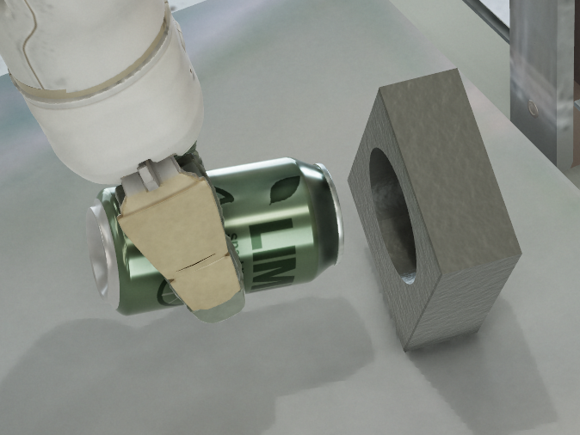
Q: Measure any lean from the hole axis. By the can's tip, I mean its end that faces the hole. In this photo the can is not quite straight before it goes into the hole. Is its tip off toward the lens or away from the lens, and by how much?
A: Away from the lens, 3°

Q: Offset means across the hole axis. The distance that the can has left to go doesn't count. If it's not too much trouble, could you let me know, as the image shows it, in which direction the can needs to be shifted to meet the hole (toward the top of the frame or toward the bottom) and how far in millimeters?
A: Toward the bottom of the frame, 8.9 mm

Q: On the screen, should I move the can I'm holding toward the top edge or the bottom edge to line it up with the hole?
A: bottom

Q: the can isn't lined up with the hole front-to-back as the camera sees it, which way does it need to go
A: forward, toward the camera

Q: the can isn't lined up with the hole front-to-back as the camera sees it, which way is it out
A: back, away from the camera

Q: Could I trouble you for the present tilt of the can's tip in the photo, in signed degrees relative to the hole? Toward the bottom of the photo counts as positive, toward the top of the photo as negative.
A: +4°

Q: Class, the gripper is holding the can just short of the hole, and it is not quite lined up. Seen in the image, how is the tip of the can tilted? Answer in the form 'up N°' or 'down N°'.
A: down 4°

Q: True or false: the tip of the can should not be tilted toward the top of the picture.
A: False
